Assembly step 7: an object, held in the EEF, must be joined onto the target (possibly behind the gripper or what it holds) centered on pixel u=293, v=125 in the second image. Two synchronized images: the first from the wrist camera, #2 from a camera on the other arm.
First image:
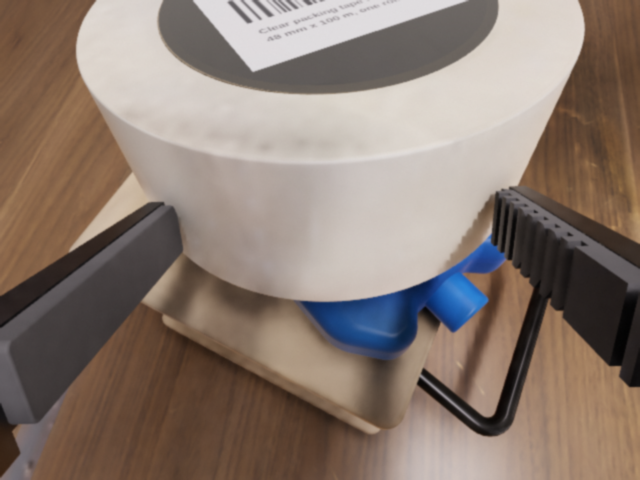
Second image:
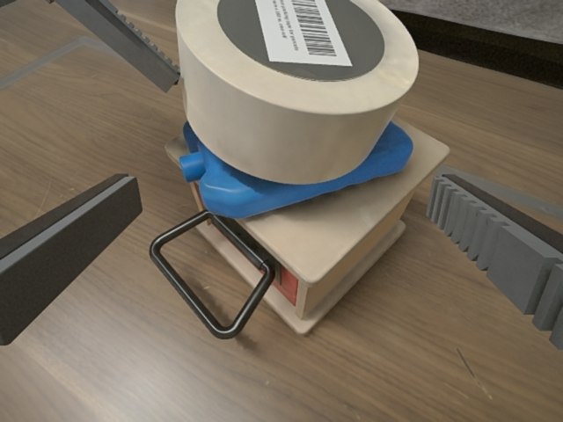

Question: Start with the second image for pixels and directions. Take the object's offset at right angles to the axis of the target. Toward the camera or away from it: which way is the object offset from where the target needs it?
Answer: Away

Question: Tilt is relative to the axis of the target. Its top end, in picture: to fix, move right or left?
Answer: left

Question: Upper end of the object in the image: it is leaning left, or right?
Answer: right

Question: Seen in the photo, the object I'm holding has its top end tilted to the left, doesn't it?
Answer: No

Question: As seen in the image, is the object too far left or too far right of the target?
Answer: Too far left

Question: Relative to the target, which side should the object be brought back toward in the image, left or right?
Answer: Right

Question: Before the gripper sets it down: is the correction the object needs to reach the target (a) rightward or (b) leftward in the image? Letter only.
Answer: a

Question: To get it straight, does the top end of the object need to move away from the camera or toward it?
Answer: Away

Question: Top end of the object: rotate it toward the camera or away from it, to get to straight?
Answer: Away

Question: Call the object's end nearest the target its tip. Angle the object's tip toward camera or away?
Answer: toward
